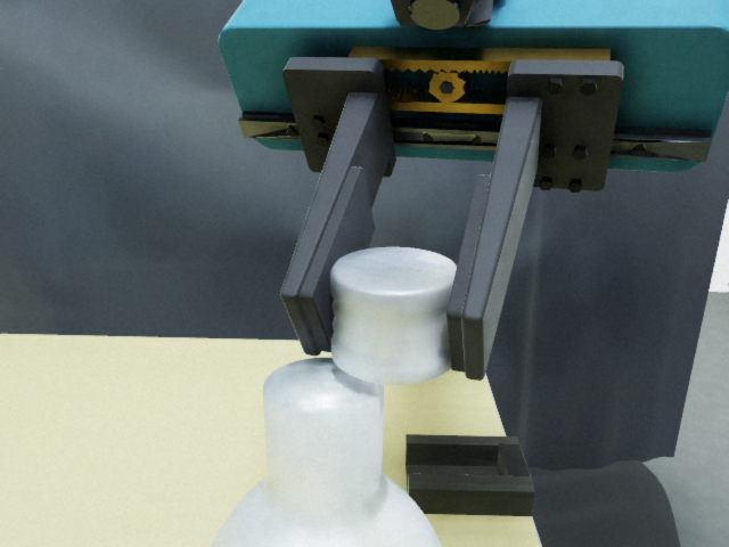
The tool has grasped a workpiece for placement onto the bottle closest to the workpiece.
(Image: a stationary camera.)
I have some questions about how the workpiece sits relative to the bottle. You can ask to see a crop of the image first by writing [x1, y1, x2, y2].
[230, 160, 600, 530]
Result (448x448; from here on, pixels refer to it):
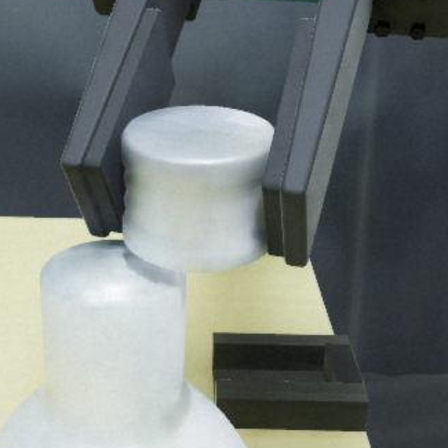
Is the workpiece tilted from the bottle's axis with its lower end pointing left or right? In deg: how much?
0 degrees
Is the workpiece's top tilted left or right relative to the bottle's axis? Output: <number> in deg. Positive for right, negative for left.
0
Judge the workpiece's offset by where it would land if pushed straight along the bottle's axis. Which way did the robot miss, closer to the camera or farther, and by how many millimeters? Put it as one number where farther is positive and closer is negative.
+7.0 mm
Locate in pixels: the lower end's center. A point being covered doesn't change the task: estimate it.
(197, 238)
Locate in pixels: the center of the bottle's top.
(113, 272)
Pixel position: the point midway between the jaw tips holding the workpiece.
(186, 213)
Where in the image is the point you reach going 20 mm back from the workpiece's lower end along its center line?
(200, 141)
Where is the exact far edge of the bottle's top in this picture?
(117, 238)
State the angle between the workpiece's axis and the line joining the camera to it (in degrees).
62 degrees
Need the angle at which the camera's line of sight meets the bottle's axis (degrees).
61 degrees
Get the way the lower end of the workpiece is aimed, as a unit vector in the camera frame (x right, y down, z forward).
[0.00, 0.93, 0.36]
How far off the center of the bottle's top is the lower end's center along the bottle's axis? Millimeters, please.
3.6 mm
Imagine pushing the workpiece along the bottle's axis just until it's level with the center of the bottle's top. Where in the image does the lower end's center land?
(197, 255)
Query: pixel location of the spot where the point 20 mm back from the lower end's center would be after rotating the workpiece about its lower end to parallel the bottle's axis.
(200, 140)
